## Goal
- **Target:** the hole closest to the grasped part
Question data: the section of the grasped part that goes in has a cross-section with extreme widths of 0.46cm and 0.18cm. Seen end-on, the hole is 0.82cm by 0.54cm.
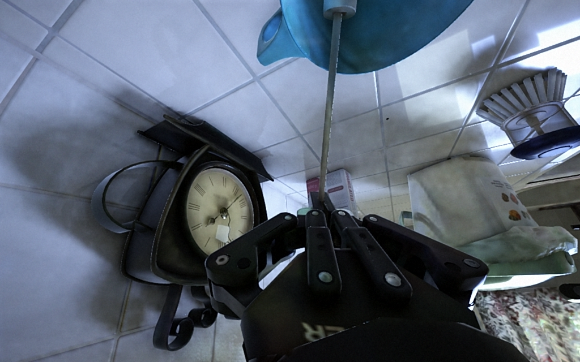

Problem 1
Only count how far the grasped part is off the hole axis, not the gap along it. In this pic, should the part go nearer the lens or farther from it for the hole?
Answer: Farther

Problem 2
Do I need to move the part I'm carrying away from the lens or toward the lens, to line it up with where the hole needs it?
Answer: I need to move it away from the lens.

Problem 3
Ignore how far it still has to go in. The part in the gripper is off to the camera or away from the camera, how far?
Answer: To the camera, 4.1 mm.
